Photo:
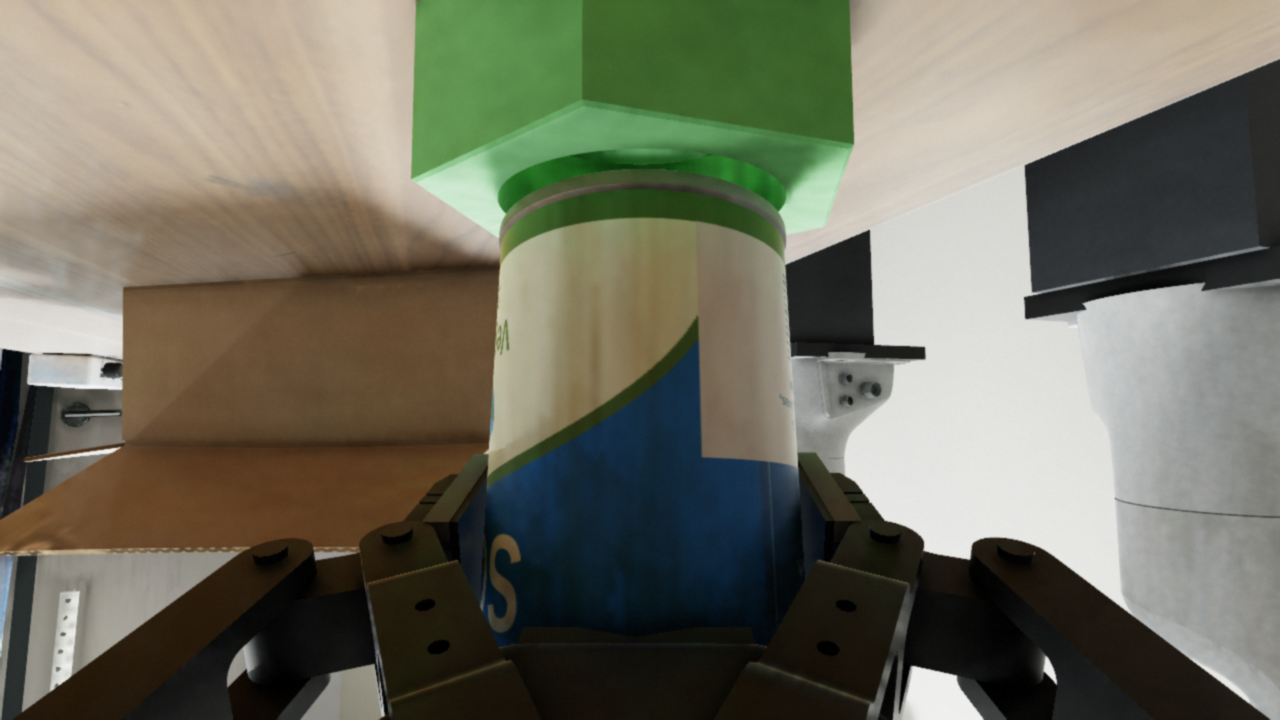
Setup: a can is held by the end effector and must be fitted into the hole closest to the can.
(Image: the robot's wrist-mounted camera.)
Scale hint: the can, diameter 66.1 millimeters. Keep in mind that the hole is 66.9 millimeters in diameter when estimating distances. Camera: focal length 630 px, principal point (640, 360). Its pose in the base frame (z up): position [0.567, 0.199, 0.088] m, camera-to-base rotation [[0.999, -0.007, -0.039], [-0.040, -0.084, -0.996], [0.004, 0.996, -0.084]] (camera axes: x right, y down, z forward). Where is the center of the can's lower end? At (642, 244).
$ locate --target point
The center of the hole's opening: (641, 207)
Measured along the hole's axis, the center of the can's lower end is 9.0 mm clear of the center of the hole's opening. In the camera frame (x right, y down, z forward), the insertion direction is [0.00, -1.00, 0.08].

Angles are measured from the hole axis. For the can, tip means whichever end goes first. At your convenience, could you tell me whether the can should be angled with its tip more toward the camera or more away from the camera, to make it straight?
Toward
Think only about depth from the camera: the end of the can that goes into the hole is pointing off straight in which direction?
Away from the camera
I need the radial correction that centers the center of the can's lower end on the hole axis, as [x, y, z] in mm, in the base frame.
[-0.1, 0.0, 0.0]
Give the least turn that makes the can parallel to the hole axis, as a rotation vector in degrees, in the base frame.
[10, 0, 0]
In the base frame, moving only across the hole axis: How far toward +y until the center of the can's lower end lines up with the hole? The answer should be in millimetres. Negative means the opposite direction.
0.0
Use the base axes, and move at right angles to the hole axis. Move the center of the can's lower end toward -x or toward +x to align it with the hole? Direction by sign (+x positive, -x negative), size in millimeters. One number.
-0.1
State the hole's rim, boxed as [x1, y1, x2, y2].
[498, 148, 785, 244]
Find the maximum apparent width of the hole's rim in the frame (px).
288
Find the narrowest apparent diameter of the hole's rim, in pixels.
96
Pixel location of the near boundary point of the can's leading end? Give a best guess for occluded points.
(642, 167)
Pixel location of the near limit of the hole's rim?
(641, 148)
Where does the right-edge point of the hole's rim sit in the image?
(782, 206)
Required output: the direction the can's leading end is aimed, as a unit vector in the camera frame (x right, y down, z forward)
[0.00, -0.97, 0.25]
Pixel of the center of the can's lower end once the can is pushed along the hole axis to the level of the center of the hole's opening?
(642, 207)
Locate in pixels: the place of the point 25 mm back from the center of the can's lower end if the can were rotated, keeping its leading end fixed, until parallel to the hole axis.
(642, 349)
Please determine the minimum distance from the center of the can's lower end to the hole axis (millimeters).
0.1
